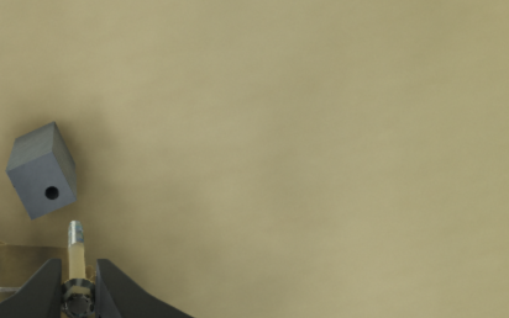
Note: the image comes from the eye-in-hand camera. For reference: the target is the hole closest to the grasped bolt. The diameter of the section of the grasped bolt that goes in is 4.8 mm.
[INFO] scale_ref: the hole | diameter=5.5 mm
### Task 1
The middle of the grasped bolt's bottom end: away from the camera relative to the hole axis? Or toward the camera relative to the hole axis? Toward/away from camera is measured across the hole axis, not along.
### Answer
Away

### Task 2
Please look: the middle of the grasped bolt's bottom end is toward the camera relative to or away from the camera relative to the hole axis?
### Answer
Away

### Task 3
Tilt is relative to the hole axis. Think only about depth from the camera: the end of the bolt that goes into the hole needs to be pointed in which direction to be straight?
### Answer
Toward the camera

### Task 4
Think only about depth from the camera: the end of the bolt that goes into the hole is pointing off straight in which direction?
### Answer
Away from the camera
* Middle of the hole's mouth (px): (52, 193)
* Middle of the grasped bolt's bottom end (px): (75, 226)
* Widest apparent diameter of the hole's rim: 14 px
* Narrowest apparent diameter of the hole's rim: 13 px
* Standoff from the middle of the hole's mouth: 2.7 cm
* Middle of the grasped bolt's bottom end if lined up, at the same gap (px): (50, 221)
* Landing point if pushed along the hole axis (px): (74, 198)
